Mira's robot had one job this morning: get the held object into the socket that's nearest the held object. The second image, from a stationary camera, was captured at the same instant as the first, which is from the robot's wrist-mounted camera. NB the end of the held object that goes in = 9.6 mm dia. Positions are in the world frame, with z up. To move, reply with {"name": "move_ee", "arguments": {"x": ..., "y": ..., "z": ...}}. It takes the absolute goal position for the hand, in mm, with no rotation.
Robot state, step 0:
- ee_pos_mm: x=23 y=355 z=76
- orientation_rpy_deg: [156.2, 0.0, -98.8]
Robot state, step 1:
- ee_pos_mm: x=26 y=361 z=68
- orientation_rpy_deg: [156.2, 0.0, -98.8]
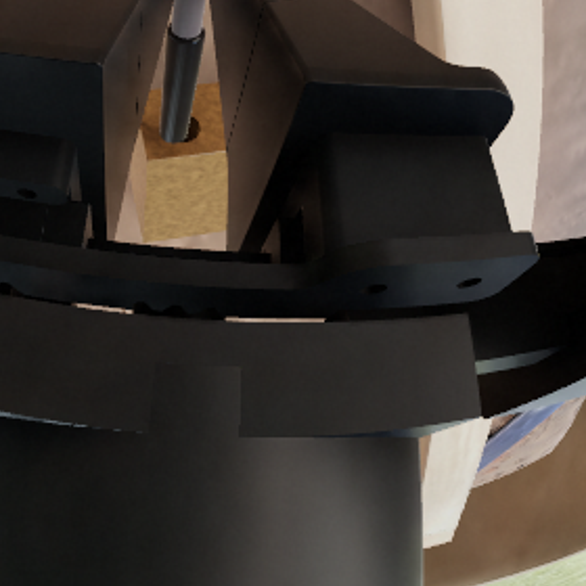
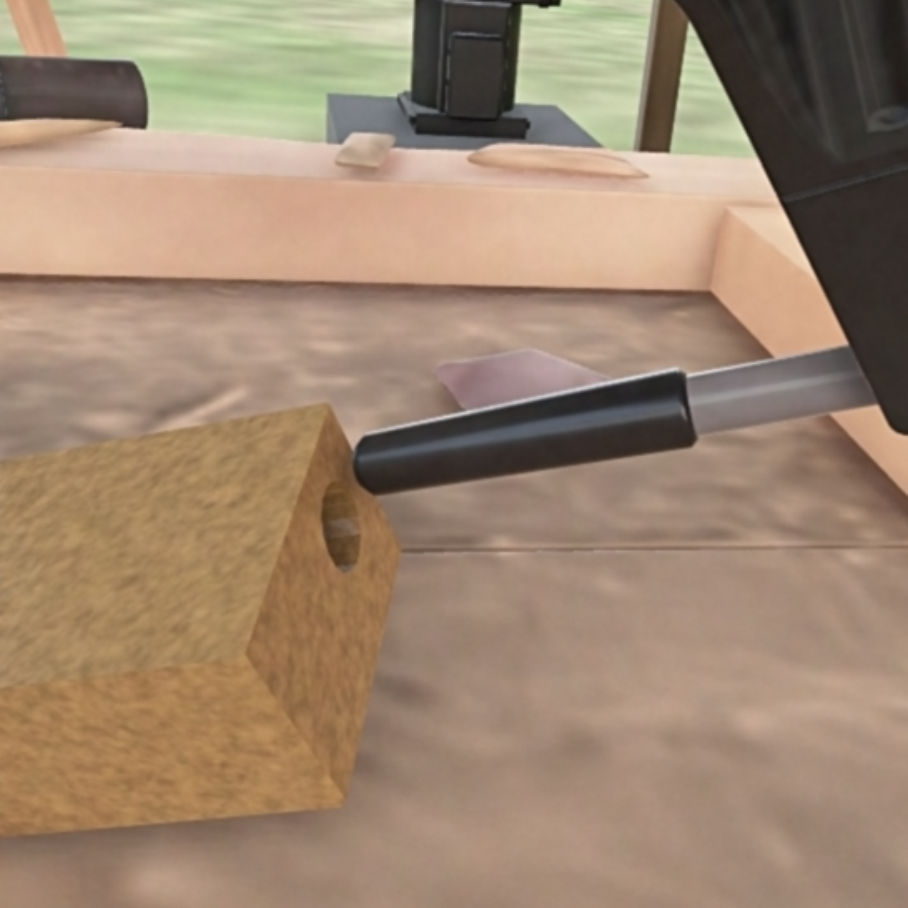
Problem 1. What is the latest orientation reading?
[156.2, 0.0, -98.8]
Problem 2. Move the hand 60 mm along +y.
{"name": "move_ee", "arguments": {"x": 26, "y": 421, "z": 68}}
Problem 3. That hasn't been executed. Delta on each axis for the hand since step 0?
x=3 y=6 z=-8
